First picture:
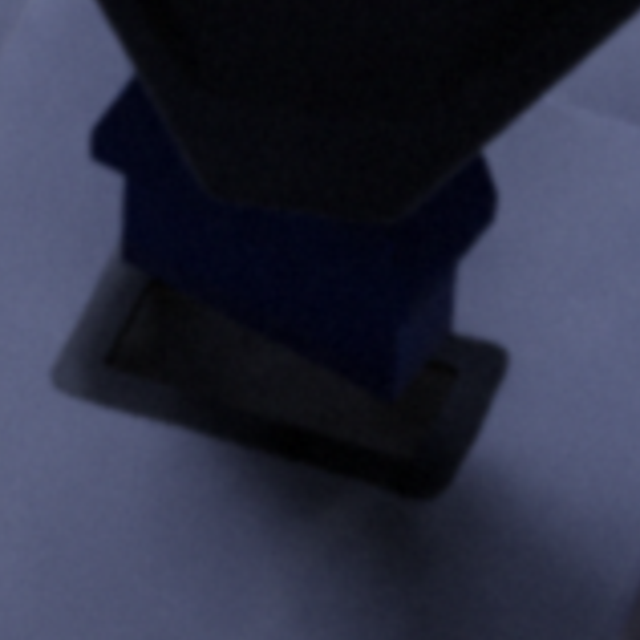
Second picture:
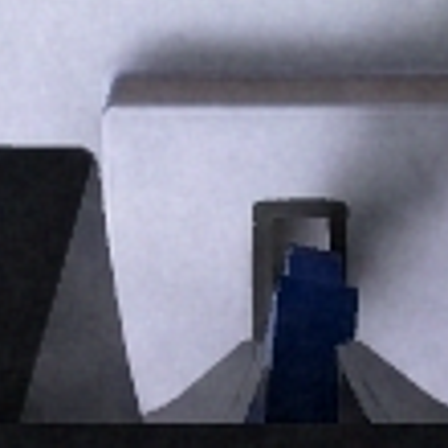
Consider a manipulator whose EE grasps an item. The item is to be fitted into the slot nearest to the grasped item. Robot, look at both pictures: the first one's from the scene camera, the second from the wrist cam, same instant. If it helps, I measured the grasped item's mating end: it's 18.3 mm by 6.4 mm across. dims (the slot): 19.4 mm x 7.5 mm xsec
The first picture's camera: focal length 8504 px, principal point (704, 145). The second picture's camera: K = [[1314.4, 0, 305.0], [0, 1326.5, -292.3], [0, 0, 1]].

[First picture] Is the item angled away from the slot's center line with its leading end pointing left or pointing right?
Left
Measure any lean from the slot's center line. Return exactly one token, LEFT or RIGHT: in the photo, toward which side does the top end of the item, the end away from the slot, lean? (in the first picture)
RIGHT
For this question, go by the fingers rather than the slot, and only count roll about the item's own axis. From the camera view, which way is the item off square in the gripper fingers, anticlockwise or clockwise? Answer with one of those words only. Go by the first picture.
clockwise
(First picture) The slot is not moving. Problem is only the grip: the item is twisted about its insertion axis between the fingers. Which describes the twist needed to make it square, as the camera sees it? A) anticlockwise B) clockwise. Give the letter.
A
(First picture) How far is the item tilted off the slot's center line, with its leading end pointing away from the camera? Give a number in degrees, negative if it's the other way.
1.0
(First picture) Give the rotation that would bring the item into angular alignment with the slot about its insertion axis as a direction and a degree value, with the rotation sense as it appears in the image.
anticlockwise 10.1 deg
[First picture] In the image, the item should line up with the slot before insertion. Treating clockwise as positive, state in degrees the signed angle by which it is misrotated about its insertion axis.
+10.1°
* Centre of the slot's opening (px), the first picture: (281, 367)
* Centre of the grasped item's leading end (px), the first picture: (286, 295)
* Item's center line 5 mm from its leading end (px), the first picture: (289, 239)
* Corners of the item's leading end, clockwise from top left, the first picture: (182, 187), (452, 330), (391, 404), (120, 259)
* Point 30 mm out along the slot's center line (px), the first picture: (266, 22)
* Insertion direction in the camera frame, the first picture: [-0.01, 0.65, 0.76]
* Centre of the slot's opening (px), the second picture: (299, 287)
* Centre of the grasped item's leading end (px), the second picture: (302, 317)
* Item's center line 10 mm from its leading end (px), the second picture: (301, 367)
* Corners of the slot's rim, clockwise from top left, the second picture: (270, 217), (329, 217), (328, 355), (270, 355)
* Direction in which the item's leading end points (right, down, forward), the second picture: [0.00, -0.12, 0.99]
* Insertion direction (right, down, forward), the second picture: [-0.01, -0.18, 0.98]
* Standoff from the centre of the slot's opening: 7.1 mm
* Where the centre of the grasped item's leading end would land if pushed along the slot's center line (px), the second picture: (302, 282)
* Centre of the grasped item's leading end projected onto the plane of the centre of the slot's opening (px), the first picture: (289, 373)
